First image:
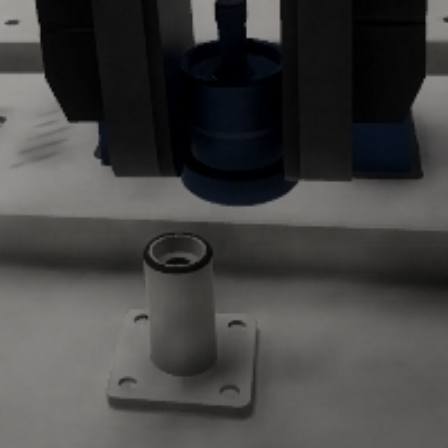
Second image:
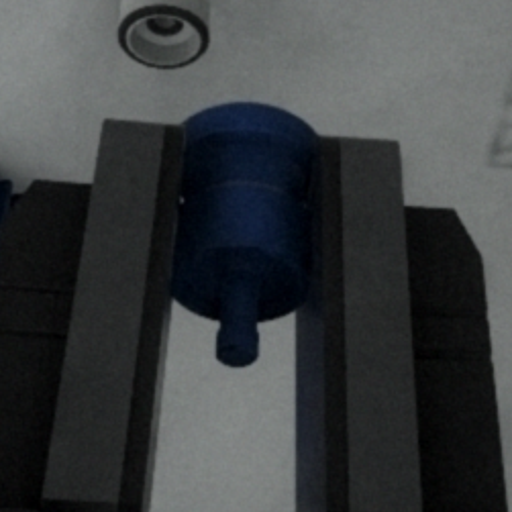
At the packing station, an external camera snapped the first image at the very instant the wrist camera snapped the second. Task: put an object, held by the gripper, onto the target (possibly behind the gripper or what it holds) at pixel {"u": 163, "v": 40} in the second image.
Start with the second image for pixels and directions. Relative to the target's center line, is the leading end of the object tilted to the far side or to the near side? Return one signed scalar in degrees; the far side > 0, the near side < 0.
-1

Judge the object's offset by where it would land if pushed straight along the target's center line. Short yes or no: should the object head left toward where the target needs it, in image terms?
Yes

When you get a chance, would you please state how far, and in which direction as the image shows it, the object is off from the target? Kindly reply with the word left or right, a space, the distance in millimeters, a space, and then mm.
right 8.0 mm

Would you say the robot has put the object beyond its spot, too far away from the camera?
Yes

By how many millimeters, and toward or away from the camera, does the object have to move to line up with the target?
1.4 mm toward the camera.
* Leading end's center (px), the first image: (240, 175)
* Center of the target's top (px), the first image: (177, 249)
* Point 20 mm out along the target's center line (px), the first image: (167, 100)
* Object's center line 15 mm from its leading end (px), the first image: (233, 56)
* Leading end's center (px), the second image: (246, 148)
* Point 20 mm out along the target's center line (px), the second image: (150, 214)
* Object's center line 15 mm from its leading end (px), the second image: (240, 289)
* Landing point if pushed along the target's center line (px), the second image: (249, 55)
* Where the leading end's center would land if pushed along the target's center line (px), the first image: (243, 259)
